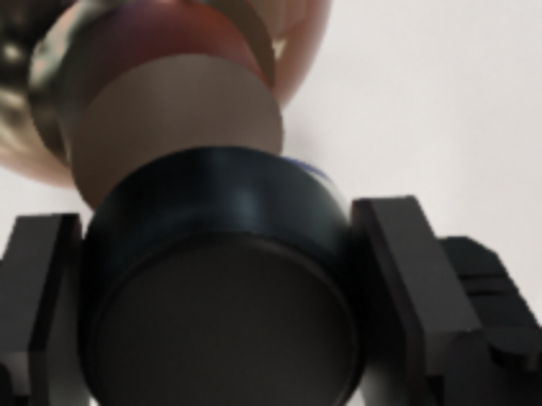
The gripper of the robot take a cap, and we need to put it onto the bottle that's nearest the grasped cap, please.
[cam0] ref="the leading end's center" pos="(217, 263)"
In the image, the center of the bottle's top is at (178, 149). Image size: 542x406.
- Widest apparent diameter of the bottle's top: 218 px
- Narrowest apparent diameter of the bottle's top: 178 px
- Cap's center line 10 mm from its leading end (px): (221, 317)
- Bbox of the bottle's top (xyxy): [70, 53, 284, 238]
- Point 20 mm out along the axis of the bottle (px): (219, 255)
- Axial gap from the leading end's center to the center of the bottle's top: 10 mm
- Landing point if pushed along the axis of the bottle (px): (197, 211)
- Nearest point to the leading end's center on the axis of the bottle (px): (198, 200)
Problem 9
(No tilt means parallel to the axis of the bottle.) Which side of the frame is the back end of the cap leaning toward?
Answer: Left
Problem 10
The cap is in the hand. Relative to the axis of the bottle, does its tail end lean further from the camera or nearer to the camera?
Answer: Nearer
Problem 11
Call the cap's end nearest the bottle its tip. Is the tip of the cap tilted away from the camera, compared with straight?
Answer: Yes
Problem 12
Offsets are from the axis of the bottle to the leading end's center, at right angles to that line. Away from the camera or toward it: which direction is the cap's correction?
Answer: Toward the camera.
